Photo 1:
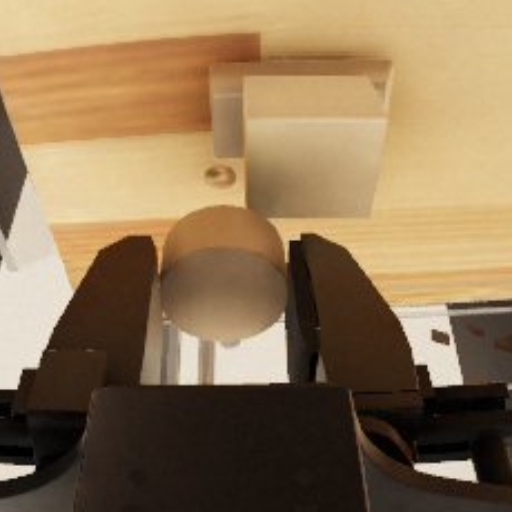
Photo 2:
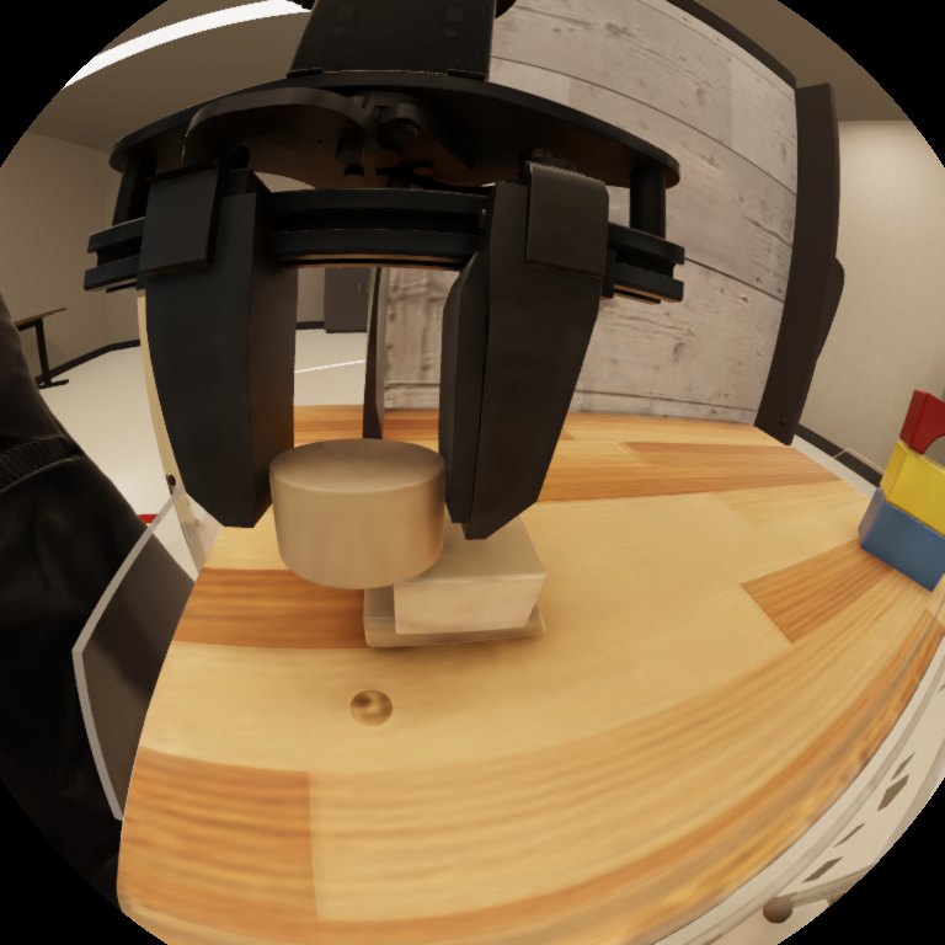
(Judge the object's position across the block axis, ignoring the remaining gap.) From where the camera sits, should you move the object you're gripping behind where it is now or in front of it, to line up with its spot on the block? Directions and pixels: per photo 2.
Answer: Behind

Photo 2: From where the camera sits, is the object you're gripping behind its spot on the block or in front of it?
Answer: In front

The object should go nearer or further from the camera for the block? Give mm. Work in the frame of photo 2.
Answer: Further, 16 mm.

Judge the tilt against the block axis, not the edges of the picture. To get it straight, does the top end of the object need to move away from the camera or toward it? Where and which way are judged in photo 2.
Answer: Toward

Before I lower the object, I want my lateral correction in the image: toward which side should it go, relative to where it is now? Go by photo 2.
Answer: The right.

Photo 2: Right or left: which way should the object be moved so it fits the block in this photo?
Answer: right
